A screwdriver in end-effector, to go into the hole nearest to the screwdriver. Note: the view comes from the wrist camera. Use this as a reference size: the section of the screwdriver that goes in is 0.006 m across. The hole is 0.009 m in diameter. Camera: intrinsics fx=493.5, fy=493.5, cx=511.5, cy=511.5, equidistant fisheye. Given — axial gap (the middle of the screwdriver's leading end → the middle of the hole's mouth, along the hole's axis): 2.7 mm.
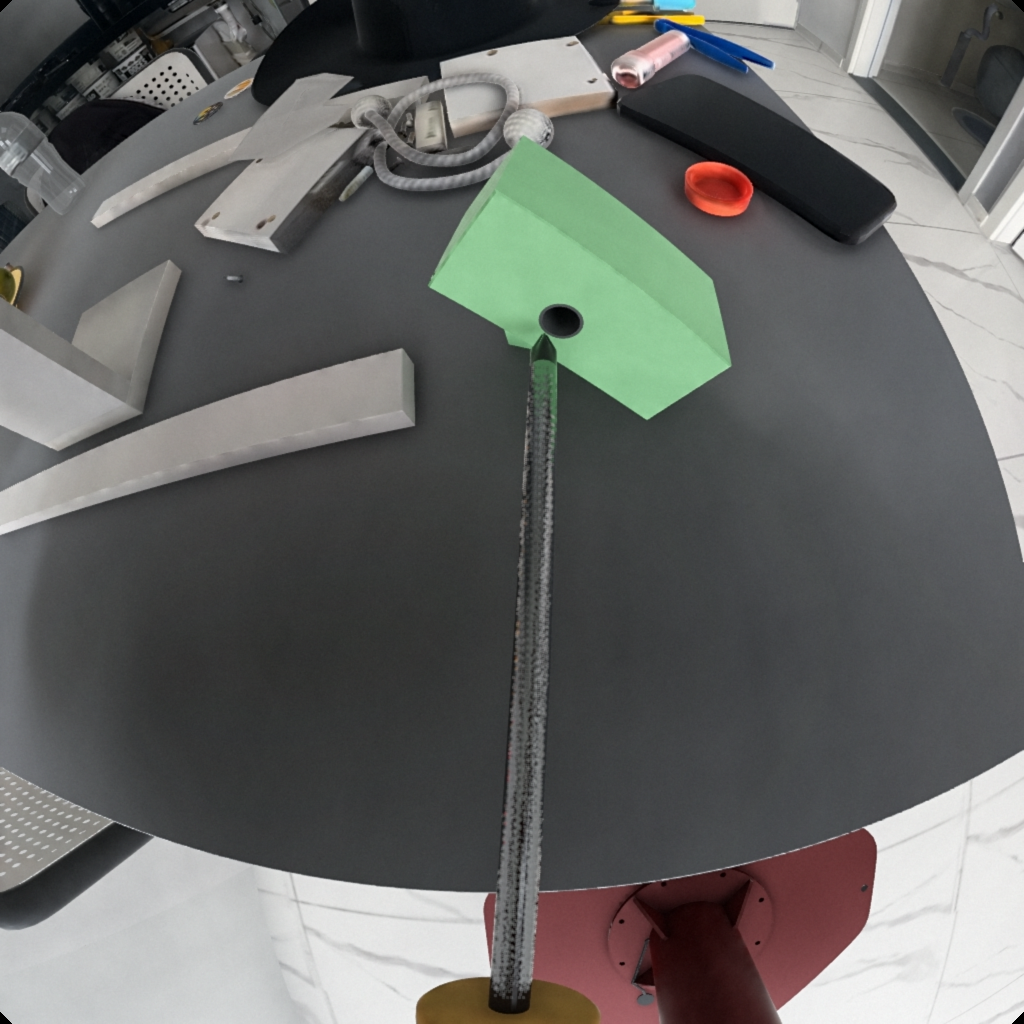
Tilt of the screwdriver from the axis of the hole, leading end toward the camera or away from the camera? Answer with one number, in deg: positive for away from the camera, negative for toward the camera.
1
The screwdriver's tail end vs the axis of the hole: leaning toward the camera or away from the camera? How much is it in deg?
toward, 1 degree
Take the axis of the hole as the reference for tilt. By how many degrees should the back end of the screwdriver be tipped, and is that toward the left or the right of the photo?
5°, toward the left.
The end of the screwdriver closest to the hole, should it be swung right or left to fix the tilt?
It should be swung right.
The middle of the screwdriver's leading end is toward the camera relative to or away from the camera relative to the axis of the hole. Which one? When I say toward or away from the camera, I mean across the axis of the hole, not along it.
away
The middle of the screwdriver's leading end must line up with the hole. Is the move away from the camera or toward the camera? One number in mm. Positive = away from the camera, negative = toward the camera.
-3
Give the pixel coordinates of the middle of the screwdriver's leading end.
x=544, y=335
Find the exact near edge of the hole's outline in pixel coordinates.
x=563, y=306
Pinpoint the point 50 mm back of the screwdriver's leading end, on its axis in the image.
x=537, y=522
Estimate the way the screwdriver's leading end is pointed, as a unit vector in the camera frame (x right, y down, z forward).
[0.06, -0.86, 0.50]
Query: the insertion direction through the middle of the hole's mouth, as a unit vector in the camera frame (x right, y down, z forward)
[0.16, -0.86, 0.48]
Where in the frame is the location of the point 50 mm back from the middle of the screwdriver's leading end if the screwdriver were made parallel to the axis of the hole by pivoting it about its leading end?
x=510, y=521
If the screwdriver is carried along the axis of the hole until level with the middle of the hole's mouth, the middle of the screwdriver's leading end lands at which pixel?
x=545, y=328
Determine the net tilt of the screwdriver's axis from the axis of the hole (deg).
5 degrees
